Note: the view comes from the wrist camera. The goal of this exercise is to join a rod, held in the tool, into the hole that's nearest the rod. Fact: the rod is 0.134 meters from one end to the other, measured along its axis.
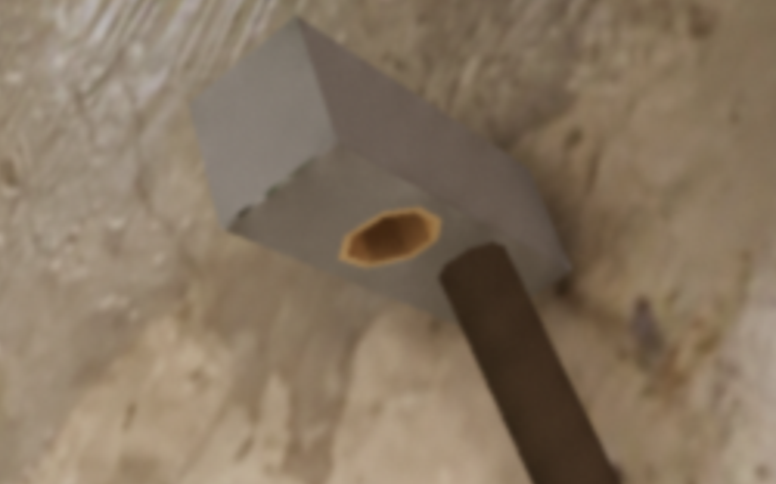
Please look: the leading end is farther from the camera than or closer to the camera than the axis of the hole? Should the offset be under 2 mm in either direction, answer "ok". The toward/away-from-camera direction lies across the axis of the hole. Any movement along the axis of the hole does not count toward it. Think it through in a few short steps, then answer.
Leading end at (471, 261), hole at (390, 239)
Gap along the axis ≈ 13.0 mm
Pushed straight in, it lands at (448, 198)
Its miss has a component of 19.8 px closer to the camera
Scale that way ≈ 3.35 px/mm
Offset = 19.8 / 3.35 = 5.9 mm
Final answer: closer

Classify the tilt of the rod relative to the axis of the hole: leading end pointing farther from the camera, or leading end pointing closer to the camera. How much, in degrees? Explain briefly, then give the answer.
Leading end at (471, 261)
30 mm back along its center line: (548, 425)
If it were straight, that would be at (531, 422)
The difference has a component of 10.8 px farther from the camera
At about 2.56 px/mm, that's 10.8 / 2.56 = 4.2 mm
Its back end leans asin(4.2 / 30) = 8° that way, so its leading end points closer to the camera
Final answer: closer, 8°

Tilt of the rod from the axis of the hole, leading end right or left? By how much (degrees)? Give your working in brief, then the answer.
Leading end at (471, 261)
30 mm back along its center line: (548, 425)
If it were straight, that would be at (531, 422)
The difference has a component of 16.4 px right
At about 6.63 px/mm, that's 16.4 / 6.63 = 2.5 mm
Its back end leans asin(2.5 / 30) = 5° that way, so its leading end points left
Final answer: left, 5°
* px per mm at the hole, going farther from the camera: 3.3
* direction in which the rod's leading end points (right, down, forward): [-0.43, -0.85, 0.31]
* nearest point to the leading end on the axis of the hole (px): (411, 302)
